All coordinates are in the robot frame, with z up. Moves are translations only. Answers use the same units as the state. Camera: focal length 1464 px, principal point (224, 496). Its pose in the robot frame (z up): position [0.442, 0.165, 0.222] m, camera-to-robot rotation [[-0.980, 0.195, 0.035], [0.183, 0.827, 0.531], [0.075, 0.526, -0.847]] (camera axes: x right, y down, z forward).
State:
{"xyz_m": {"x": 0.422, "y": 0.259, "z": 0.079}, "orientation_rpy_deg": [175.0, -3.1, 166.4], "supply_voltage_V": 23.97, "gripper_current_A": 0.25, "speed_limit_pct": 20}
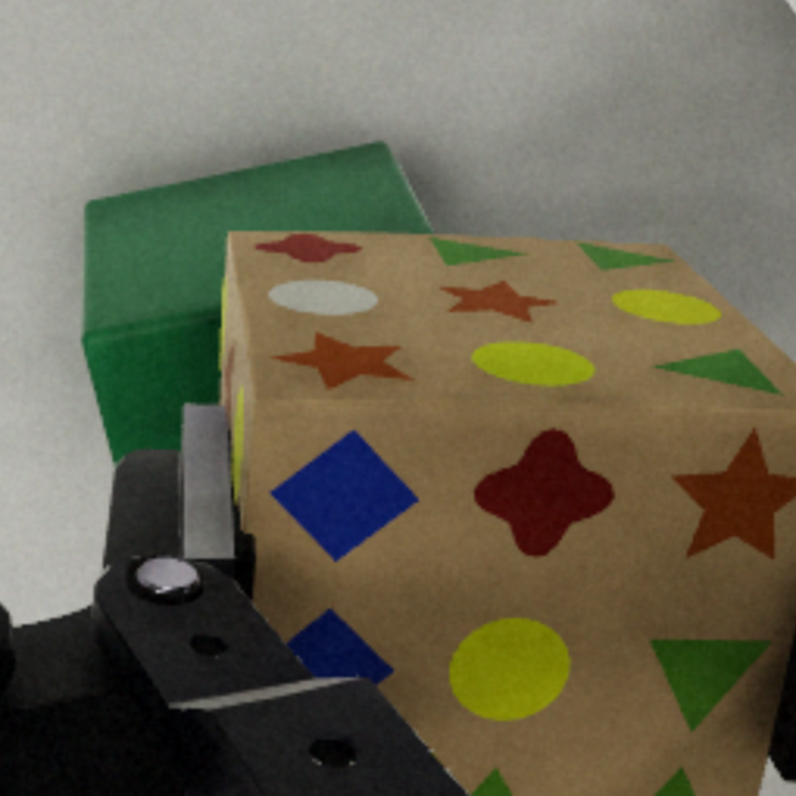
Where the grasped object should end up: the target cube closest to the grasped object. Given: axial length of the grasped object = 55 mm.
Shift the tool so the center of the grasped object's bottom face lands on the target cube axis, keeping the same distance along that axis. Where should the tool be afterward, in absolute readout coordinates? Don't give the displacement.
{"x": 0.439, "y": 0.265, "z": 0.079}
